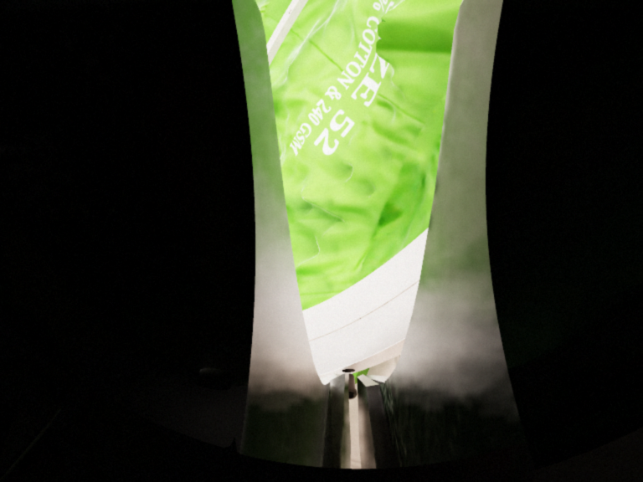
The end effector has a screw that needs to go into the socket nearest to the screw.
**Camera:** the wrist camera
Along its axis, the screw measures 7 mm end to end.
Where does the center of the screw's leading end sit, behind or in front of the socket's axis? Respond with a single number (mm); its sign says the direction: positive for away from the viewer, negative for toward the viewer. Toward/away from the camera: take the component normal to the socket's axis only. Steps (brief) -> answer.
Leading end at [348, 377], socket at [348, 370]
Gap along the axis ≈ 2.0 mm
Pushed straight in, it lands at [347, 371]
Its miss has a component of 0.7 px away from the viewer
Scale that way ≈ 0.81 px/mm
Offset = 0.7 / 0.81 = 0.9 mm
Final answer: 0.9
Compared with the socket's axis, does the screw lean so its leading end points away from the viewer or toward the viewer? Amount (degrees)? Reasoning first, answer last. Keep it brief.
If it were straight, the screw would be seen about 76° from end-on
It's seen about 54° from end-on
Its back end leans 76 - 54 = 22° toward the viewer, so its leading end points away from the viewer
Final answer: Away, 22 degrees
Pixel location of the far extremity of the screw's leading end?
[348, 381]
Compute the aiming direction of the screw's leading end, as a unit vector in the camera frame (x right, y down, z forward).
[-0.01, -0.54, 0.84]
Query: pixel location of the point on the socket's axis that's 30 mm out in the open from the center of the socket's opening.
[355, 475]
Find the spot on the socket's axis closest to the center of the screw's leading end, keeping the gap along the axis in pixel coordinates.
[348, 376]
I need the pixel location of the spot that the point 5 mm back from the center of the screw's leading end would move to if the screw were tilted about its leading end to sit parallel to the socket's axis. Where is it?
[349, 392]
